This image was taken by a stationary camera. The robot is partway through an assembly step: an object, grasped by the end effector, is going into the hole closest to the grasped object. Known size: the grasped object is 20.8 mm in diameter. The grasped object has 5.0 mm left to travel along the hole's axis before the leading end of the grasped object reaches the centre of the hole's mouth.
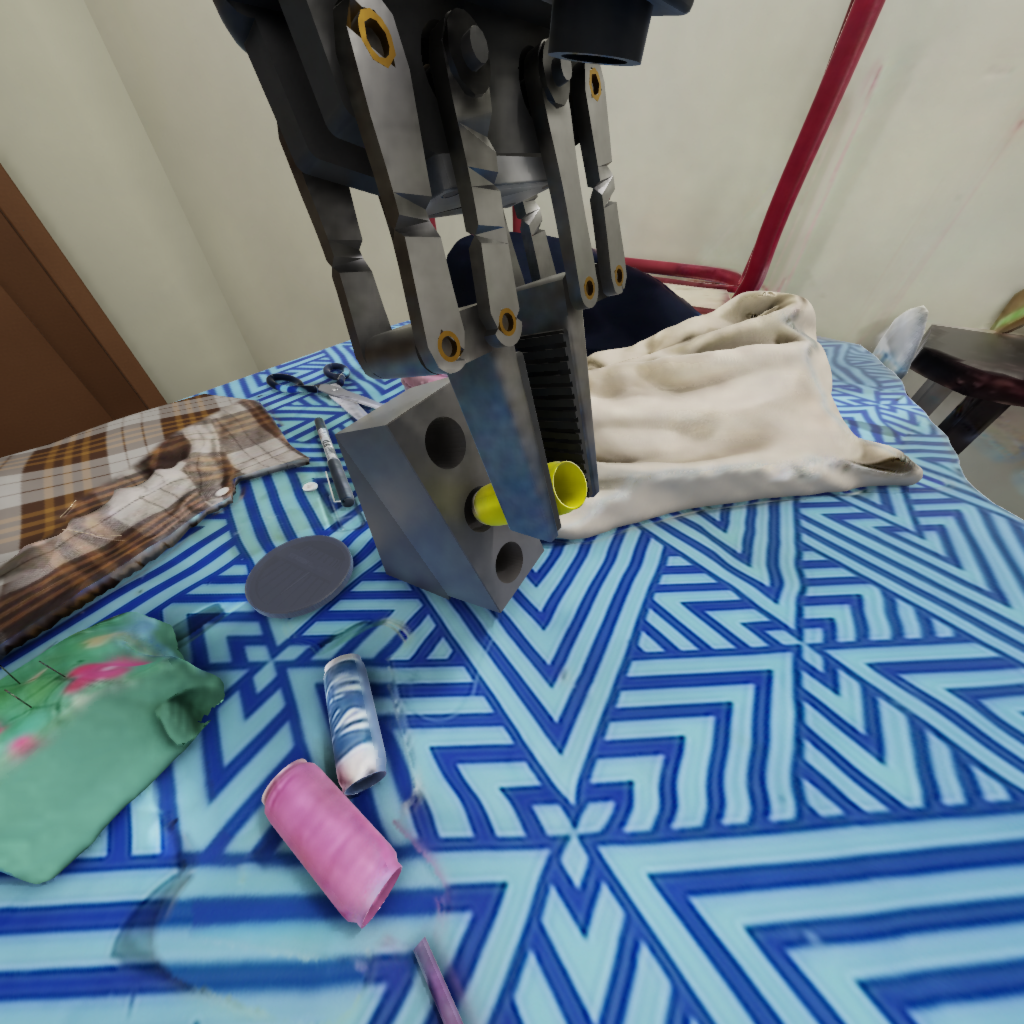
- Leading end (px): [487, 506]
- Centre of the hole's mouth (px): [481, 509]
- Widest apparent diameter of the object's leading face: 37 px
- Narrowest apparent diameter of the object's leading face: 30 px
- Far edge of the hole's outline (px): [497, 510]
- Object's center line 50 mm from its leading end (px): [556, 488]
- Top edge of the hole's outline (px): [483, 486]
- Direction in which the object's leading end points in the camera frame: [-0.59, 0.12, 0.80]
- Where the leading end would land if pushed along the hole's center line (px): [480, 506]
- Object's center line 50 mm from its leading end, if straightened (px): [575, 512]
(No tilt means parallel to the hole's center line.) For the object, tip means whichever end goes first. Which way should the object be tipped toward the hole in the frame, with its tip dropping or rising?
rising
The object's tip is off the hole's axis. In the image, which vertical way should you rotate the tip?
Up
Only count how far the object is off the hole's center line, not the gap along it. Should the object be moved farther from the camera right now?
Yes
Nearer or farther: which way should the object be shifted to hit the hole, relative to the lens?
Farther
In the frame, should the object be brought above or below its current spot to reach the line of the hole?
Below
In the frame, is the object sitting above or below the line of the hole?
Above
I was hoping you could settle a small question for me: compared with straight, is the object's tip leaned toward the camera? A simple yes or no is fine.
No
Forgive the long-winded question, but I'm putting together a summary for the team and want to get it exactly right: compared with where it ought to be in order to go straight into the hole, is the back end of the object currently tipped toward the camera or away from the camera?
Toward
